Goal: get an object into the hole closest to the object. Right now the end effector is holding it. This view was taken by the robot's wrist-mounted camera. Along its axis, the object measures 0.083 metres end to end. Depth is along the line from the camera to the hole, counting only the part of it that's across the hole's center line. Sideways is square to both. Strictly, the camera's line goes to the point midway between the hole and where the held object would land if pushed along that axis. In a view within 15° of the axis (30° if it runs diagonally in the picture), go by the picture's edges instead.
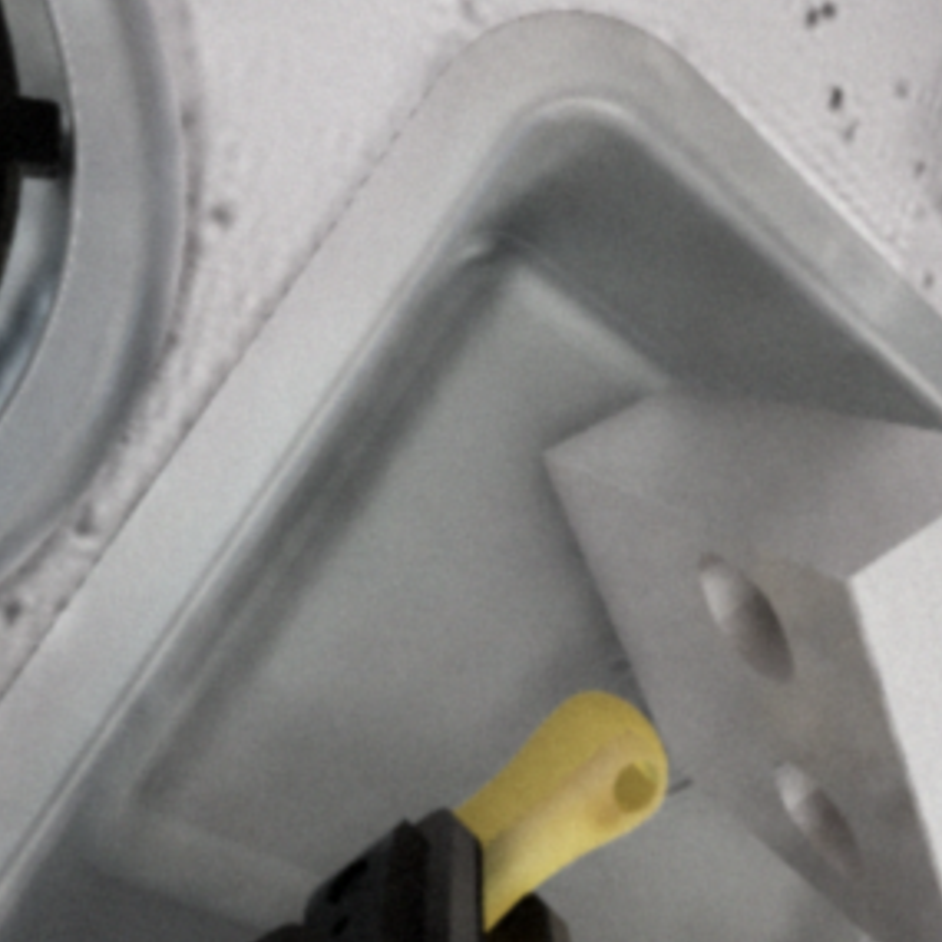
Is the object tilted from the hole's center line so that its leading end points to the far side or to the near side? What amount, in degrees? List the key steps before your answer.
If it were straight, the object would be seen about 77° from end-on
It's seen about 82° from end-on
Its back end leans 82 - 77 = 5° to the far side, so its leading end points to the near side
Answer: 5° to the near side
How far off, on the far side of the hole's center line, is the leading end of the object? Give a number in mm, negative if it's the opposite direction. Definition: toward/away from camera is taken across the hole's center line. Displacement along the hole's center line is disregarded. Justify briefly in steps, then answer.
Leading end at (648, 722), hole at (744, 618)
Gap along the axis ≈ 19.6 mm
Pushed straight in, it lands at (740, 659)
Its miss has a component of 26.0 px to the far side
Scale that way ≈ 2.11 px/mm
Offset = 26.0 / 2.11 = 12.3 mm
Answer: 12.3
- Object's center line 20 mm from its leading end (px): (550, 803)
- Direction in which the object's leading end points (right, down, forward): [0.77, -0.56, 0.30]
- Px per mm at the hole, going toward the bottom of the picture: 6.3
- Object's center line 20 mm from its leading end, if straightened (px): (544, 792)
